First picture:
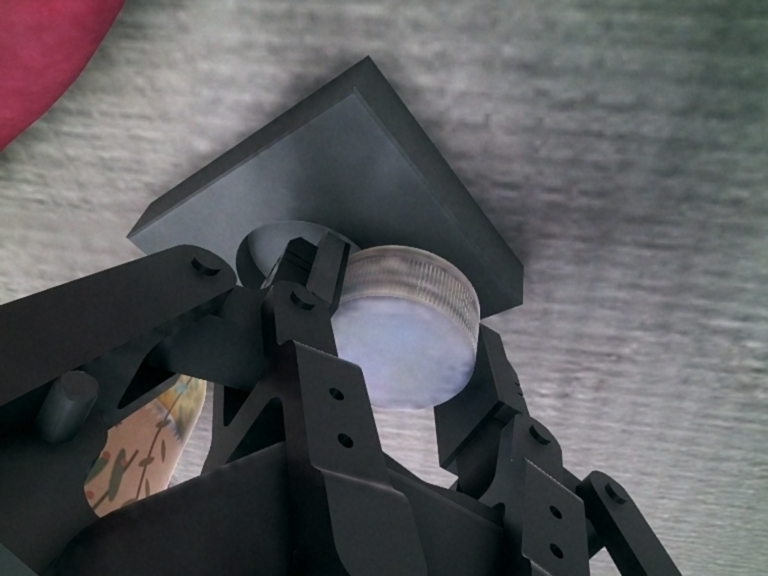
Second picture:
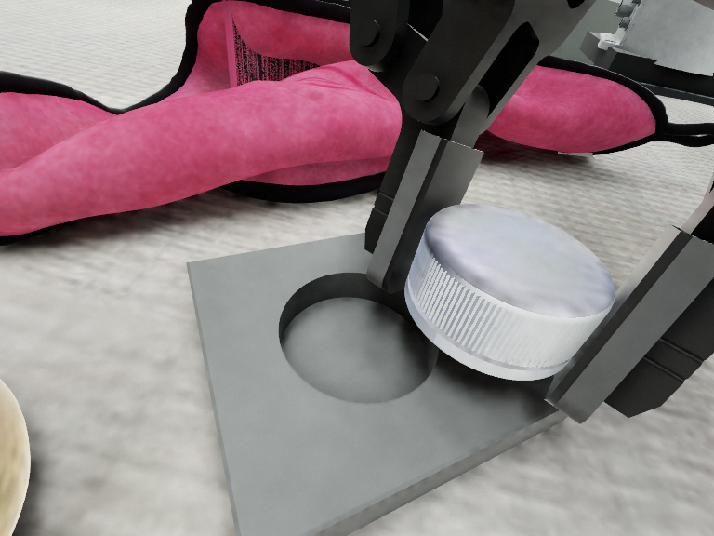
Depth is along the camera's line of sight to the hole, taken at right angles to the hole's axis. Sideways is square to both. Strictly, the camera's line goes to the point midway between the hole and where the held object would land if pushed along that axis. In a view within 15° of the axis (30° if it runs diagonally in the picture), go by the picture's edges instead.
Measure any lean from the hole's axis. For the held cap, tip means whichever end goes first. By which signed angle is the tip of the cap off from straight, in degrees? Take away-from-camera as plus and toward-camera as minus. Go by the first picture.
+3.5°

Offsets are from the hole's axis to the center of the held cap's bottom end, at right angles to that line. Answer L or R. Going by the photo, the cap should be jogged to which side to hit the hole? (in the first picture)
L

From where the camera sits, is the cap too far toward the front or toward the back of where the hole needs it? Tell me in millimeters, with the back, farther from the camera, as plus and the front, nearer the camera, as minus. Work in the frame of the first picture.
-12 mm
